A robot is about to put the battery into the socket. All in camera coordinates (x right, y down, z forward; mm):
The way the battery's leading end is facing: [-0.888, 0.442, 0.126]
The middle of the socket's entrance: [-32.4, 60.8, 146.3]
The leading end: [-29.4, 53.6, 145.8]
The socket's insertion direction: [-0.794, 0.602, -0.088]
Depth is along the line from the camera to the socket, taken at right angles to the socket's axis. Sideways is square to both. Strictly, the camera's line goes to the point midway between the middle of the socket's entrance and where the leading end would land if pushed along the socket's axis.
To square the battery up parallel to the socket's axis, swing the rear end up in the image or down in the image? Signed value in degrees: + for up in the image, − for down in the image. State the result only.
+13
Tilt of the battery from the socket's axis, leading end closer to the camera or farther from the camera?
Farther
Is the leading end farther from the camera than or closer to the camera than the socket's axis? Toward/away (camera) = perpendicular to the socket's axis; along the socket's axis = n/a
Closer
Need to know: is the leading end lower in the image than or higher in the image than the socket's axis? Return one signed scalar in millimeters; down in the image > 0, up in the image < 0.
-3.6
